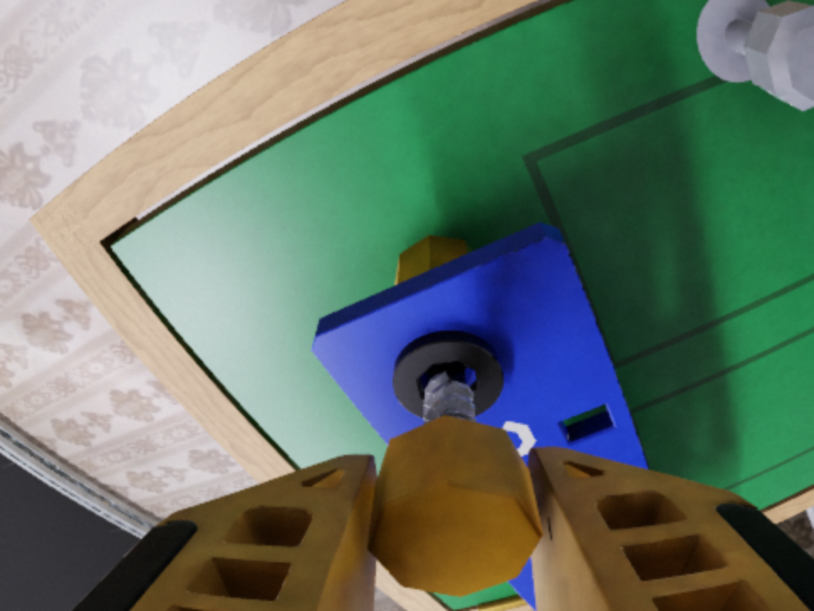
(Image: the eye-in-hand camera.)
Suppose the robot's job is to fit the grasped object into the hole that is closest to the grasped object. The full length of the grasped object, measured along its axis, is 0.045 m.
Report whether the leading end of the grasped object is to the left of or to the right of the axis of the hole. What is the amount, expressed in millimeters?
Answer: 0.1 mm left

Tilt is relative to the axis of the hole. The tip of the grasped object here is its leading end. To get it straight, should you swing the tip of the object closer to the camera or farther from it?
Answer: closer

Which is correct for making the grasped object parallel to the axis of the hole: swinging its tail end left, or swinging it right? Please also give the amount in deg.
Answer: 0 deg

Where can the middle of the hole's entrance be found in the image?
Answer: (448, 385)

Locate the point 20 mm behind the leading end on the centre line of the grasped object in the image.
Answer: (450, 447)

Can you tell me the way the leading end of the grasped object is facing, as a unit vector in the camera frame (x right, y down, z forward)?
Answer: [0.02, -0.34, 0.94]

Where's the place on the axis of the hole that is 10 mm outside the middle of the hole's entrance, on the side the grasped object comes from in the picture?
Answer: (450, 418)

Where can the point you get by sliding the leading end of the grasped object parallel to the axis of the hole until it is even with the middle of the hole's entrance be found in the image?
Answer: (447, 384)

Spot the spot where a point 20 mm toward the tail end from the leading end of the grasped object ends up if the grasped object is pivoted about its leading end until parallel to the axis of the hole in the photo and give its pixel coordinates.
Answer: (452, 463)

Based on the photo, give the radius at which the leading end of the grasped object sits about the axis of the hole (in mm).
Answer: 0.3
